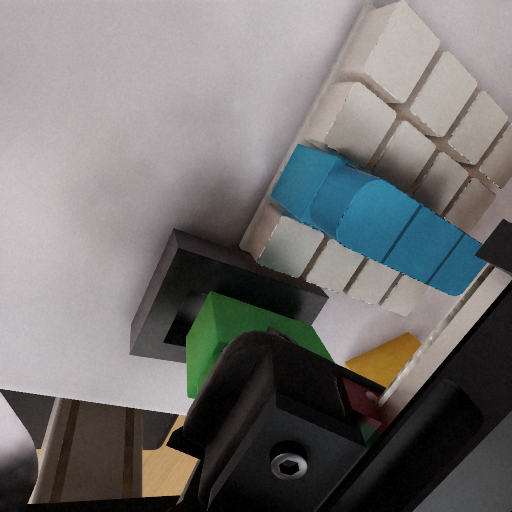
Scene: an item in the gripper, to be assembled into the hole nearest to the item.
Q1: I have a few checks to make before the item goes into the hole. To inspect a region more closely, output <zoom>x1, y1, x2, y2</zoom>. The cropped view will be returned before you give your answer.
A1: <zoom>130, 200, 380, 450</zoom>
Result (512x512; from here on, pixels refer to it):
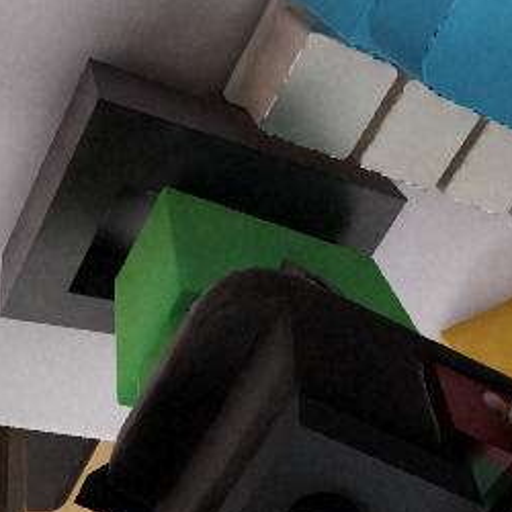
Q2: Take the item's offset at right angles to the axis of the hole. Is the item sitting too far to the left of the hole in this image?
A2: No
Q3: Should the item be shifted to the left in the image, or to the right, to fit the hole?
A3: It should be shifted to the left.
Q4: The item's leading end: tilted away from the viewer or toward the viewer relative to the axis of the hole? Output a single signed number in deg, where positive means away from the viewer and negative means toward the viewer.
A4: 5
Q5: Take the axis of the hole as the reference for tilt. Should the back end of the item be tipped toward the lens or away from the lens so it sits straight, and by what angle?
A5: Away from the lens, 5°
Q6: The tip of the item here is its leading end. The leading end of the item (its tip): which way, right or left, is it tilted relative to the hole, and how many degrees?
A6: Right, 4°
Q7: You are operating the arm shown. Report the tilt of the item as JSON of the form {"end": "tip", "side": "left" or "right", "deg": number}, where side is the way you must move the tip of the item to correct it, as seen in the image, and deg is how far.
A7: {"end": "tip", "side": "left", "deg": 4}
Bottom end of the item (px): (249, 269)
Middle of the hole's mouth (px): (211, 265)
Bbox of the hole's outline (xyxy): [66, 182, 338, 330]
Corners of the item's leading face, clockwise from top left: (164, 185), (374, 257), (320, 340), (113, 283)
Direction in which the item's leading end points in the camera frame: [-0.21, -0.40, 0.89]
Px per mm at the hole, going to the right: 3.8
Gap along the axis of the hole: 7.5 mm
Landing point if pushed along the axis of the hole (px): (241, 251)
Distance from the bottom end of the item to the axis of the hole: 8.7 mm
